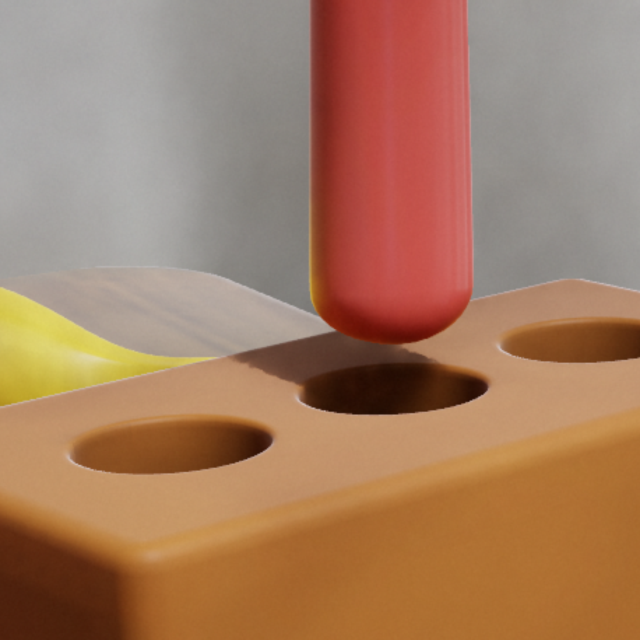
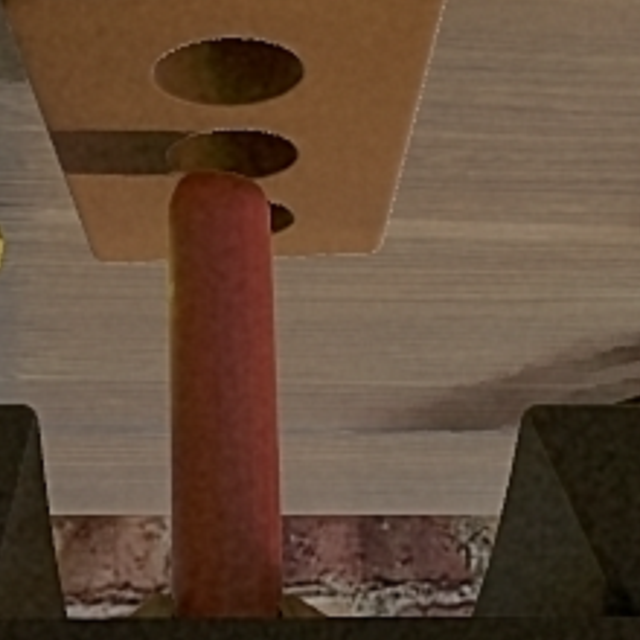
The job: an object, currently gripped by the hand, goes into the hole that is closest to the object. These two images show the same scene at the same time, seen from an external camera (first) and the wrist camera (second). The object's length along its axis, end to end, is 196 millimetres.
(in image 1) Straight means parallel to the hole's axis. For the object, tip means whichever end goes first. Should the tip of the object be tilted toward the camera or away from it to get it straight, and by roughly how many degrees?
Away from the camera, 6°
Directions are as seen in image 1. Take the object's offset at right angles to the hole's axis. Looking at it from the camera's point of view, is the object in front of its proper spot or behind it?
behind
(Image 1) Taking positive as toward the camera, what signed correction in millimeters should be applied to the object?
+3 mm
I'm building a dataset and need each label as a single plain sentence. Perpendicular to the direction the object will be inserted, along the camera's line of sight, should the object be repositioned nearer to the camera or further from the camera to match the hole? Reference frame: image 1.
It should be repositioned nearer to the camera.
